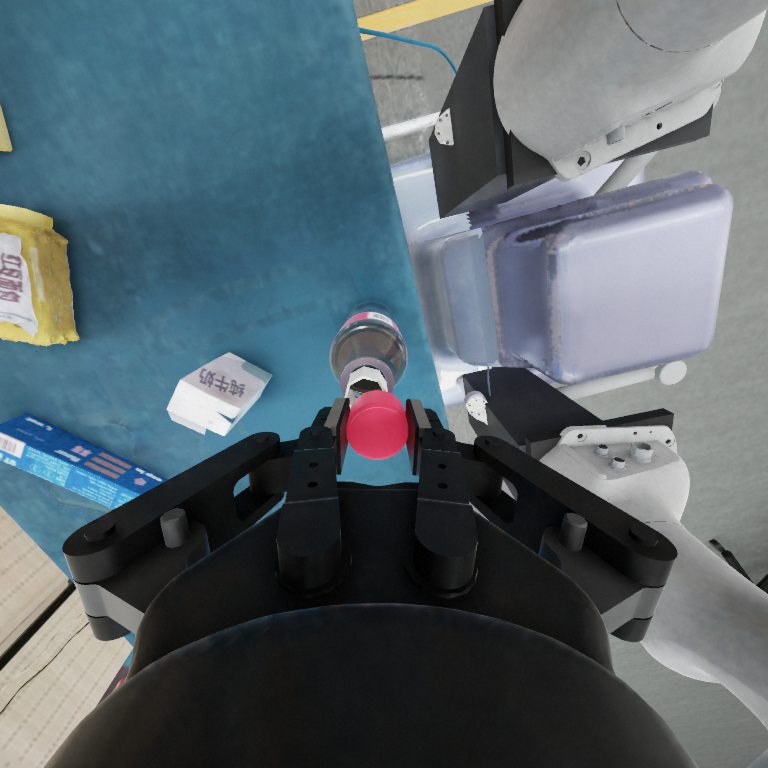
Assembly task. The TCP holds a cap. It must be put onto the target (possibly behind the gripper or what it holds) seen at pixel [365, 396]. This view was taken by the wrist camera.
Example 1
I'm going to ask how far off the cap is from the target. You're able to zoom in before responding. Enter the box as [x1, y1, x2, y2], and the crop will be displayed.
[320, 350, 430, 460]
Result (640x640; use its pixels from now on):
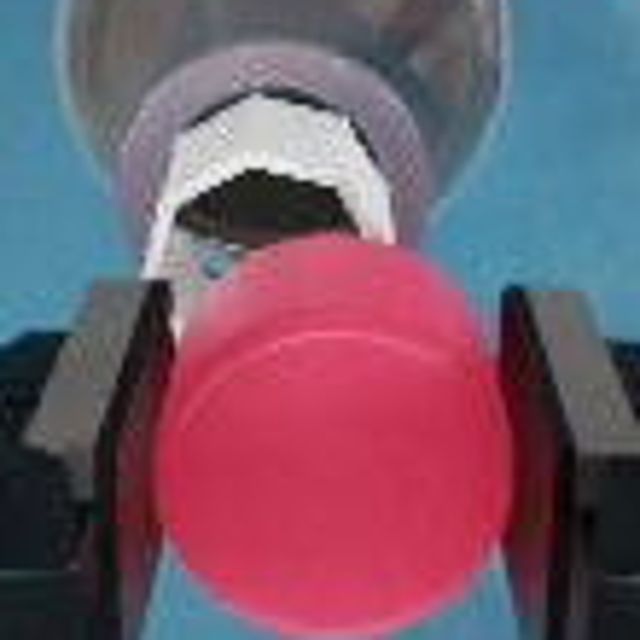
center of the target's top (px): (267, 270)
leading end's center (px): (333, 388)
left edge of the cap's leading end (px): (170, 383)
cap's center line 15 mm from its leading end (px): (334, 458)
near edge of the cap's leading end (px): (340, 234)
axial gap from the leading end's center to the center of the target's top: 11.6 mm
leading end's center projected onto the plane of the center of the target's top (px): (333, 334)
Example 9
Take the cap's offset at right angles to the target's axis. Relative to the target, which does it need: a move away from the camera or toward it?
toward
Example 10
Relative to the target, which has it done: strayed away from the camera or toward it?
away
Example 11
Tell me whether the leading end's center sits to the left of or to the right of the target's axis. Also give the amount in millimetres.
right, 6.7 mm
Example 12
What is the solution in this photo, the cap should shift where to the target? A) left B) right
A
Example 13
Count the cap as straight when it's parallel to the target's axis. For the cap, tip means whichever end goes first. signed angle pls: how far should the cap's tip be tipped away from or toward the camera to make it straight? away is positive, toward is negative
-4°
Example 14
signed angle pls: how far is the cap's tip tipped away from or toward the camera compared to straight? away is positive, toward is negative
+4°
